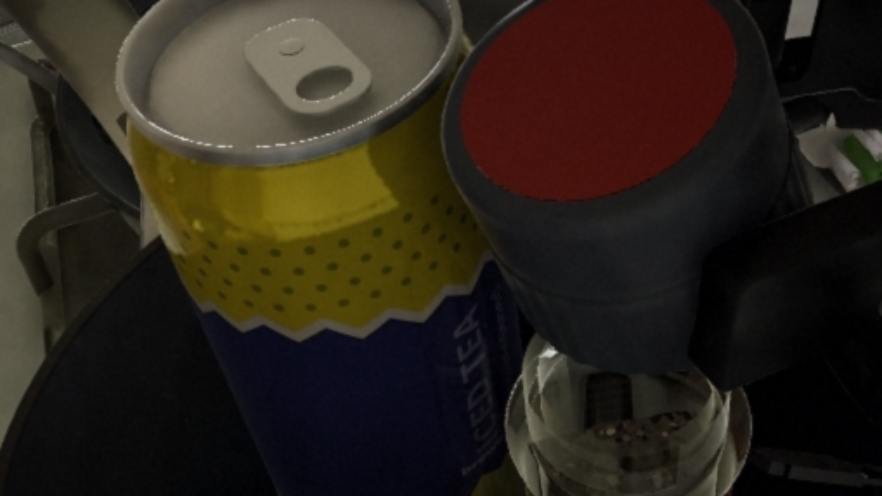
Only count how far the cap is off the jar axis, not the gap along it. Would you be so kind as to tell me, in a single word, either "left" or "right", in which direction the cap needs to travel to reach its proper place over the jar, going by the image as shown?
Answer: left
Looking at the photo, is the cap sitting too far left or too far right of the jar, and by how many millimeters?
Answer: Too far right, 5 mm
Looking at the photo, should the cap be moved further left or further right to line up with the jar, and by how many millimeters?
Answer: Further left, 5 mm
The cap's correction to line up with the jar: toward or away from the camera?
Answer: Toward
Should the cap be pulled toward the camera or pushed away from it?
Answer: pulled
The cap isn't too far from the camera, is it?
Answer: Yes, it is.
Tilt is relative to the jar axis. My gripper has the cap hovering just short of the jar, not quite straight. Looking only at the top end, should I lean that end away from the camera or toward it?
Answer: Away from the camera.
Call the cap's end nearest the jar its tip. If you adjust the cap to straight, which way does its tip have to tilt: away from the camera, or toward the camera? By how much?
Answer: Toward the camera, 10.0 degrees
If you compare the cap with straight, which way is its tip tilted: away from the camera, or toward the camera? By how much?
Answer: Away from the camera, 10.0 degrees
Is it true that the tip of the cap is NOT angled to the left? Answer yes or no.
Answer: yes
